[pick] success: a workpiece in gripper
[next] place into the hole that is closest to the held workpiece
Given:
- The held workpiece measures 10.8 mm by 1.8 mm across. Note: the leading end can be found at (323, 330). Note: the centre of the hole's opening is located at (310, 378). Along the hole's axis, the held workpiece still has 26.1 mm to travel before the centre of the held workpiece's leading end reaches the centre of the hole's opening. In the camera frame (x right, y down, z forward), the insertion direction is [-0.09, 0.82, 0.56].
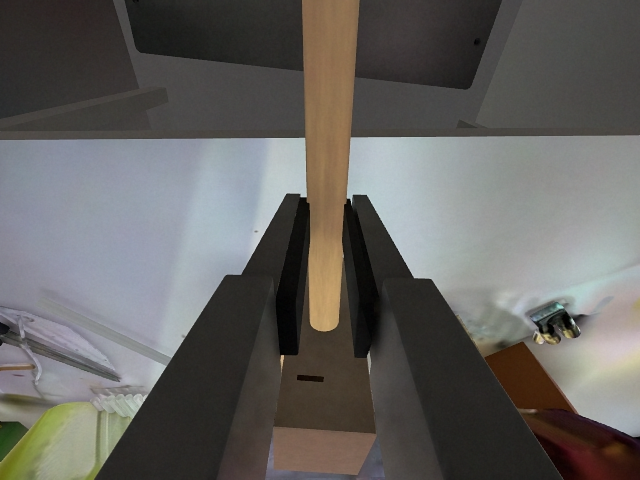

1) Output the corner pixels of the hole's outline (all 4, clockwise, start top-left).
(297, 374), (323, 376), (323, 382), (296, 380)

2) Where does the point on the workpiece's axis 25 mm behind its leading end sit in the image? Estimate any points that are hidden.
(324, 281)

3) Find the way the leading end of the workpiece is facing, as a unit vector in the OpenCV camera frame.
[-0.01, 0.83, 0.56]

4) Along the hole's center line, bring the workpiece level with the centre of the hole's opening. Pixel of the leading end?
(317, 367)

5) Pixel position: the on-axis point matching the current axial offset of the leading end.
(315, 340)

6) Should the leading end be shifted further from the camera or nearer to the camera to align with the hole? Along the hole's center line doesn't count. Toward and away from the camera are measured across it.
Nearer

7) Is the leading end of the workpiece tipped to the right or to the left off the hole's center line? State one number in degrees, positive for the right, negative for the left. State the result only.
5

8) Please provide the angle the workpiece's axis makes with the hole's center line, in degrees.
5°
